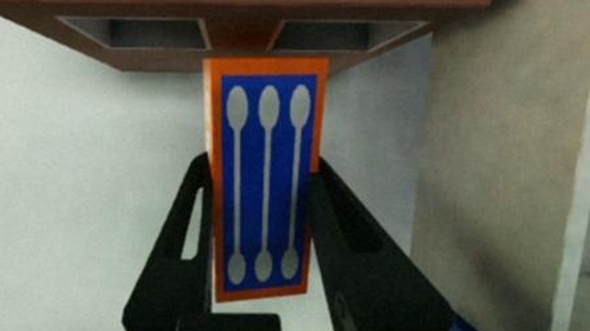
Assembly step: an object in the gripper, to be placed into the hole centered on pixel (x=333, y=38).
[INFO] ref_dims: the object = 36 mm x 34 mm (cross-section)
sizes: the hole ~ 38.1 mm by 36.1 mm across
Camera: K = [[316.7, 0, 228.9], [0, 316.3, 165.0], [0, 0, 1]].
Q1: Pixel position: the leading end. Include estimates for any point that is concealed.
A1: (257, 57)
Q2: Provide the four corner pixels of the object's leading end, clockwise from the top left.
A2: (202, 58), (210, 57), (328, 57), (292, 57)
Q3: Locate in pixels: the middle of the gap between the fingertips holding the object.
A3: (257, 163)
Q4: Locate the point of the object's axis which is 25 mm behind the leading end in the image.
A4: (256, 128)
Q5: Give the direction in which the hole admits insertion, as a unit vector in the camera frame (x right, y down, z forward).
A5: [0.01, -0.99, -0.14]
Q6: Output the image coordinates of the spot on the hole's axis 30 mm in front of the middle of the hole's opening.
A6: (328, 128)
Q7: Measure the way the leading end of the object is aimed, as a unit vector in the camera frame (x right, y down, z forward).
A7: [0.00, -0.95, -0.31]
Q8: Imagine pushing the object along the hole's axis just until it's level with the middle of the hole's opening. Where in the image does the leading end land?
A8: (258, 39)
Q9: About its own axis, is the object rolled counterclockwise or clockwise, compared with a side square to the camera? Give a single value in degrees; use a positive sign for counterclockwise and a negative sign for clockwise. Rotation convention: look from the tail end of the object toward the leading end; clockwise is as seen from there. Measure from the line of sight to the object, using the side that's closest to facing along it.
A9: -13.0
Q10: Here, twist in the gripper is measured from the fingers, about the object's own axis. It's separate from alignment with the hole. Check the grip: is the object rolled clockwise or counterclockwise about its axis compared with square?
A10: Clockwise
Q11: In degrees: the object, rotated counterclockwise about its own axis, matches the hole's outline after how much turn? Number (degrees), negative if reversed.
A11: 8.4
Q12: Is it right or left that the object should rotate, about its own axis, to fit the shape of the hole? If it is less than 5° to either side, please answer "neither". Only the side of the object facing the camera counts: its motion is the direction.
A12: Left
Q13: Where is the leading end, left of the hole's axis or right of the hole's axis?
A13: Left
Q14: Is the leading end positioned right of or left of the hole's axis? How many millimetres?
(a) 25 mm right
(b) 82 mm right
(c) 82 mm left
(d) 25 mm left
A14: d
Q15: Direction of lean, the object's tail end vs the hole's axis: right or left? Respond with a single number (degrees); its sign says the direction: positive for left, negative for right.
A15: 0.9
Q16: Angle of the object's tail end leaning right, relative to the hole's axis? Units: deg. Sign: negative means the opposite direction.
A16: -0.9
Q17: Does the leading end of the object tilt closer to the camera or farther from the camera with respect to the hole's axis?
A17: Closer
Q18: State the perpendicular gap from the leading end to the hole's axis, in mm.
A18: 25
